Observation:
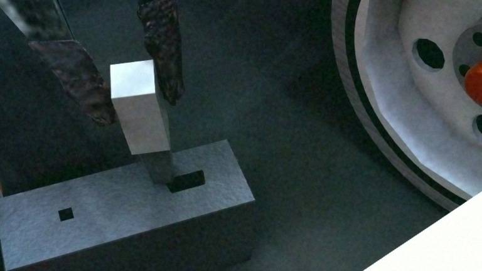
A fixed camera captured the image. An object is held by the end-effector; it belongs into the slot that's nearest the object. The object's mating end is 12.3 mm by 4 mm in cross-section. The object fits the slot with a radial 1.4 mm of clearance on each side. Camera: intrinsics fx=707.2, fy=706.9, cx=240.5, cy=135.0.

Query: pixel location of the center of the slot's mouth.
[186, 181]
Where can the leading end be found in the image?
[163, 179]
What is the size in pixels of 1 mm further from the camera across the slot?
2.2
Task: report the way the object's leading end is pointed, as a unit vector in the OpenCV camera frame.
[0.04, 0.50, 0.87]
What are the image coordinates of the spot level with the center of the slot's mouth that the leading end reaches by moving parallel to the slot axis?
[163, 183]
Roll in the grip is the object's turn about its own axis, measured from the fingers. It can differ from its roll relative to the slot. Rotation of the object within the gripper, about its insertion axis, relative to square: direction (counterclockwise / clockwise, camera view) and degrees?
clockwise, 15°
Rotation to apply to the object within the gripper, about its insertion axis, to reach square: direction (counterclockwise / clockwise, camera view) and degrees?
counterclockwise, 15°
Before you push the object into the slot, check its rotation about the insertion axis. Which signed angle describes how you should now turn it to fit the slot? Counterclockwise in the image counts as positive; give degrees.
+13°
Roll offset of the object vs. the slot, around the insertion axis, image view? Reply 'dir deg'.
cw 13
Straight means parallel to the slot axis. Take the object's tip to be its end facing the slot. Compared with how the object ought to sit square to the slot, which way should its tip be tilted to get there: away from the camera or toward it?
Toward it
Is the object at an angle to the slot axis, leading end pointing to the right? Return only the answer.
Yes
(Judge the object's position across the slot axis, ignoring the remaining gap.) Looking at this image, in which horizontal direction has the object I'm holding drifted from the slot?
To the left.
